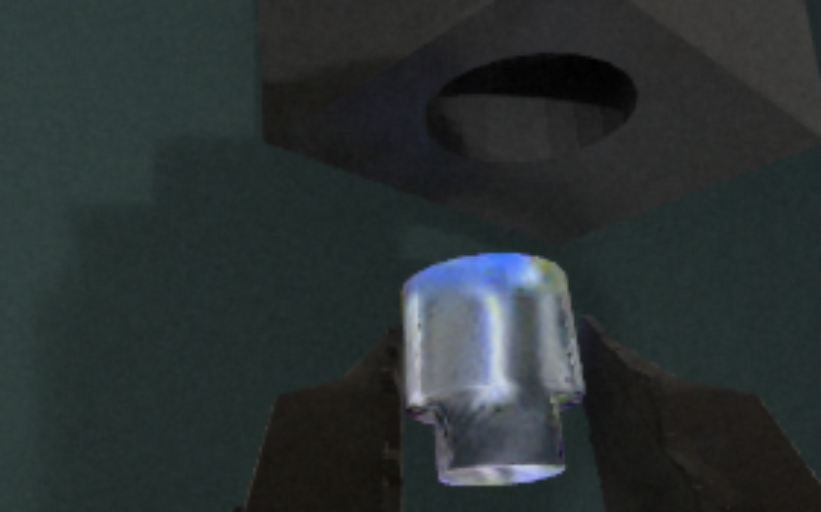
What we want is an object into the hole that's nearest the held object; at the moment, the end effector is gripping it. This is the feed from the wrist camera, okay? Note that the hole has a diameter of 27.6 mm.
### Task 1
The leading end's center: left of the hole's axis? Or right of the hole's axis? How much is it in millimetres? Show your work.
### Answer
Leading end at (483, 280), hole at (529, 113)
Gap along the axis ≈ 19.4 mm
Pushed straight in, it lands at (471, 148)
Its miss has a component of 61.5 px left
Scale that way ≈ 7.47 px/mm
Offset = 61.5 / 7.47 = 8.2 mm
Answer: Left, 8.2 mm
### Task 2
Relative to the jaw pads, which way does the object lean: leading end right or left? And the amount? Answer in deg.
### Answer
Left, 4 degrees
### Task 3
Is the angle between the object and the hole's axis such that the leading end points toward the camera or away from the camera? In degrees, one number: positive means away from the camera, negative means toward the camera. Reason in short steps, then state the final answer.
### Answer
Leading end at (483, 280)
20 mm back along its center line: (497, 426)
If it were straight, that would be at (496, 428)
The difference has a component of 1.5 px toward the camera
At about 1.44 px/mm, that's 1.5 / 1.44 = 1.0 mm
Its rear end leans asin(1.0 / 20) = 3° that way, so its leading end points away from the camera
Answer: +3
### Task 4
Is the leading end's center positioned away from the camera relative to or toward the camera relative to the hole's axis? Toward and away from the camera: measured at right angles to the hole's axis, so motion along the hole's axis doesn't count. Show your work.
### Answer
Leading end at (483, 280), hole at (529, 113)
Gap along the axis ≈ 19.4 mm
Pushed straight in, it lands at (471, 148)
Its miss has a component of 28.1 px away from the camera
Scale that way ≈ 3.55 px/mm
Offset = 28.1 / 3.55 = 7.9 mm
Answer: Away
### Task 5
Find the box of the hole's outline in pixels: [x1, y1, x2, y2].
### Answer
[424, 53, 637, 162]
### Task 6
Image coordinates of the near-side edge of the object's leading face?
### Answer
(476, 247)
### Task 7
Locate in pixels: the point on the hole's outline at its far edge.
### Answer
(531, 161)
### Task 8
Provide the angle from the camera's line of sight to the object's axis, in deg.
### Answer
68 degrees
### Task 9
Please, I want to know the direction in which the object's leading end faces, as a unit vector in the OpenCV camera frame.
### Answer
[-0.08, -0.95, 0.31]
